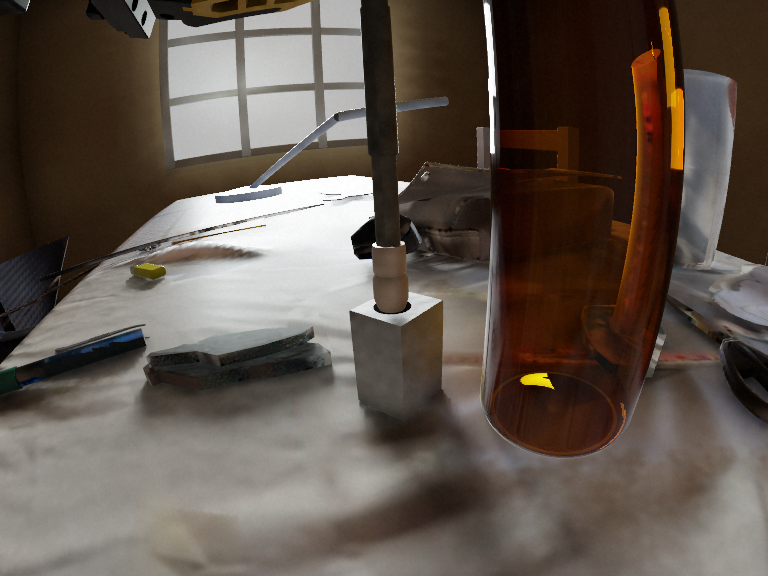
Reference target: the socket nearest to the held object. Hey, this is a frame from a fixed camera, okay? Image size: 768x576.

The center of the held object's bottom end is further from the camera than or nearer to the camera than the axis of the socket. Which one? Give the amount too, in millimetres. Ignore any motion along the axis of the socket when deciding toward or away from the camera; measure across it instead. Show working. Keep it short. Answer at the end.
Lower end at [392, 310], socket at [392, 306]
Gap along the axis ≈ 1.7 mm
Pushed straight in, it lands at [392, 314]
Its miss has a component of 7.9 px nearer to the camera
Scale that way ≈ 1.06 px/mm
Offset = 7.9 / 1.06 = 7.5 mm
Final answer: 7.5 mm nearer
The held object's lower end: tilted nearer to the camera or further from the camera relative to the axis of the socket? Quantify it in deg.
0°
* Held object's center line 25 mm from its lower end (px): [388, 245]
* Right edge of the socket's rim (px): [411, 305]
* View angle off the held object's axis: 66°
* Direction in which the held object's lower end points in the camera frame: [0.06, 0.93, 0.35]
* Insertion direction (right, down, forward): [0.05, 0.93, 0.36]
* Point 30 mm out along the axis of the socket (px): [388, 232]
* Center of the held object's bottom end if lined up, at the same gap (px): [392, 302]
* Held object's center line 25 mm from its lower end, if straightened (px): [388, 245]
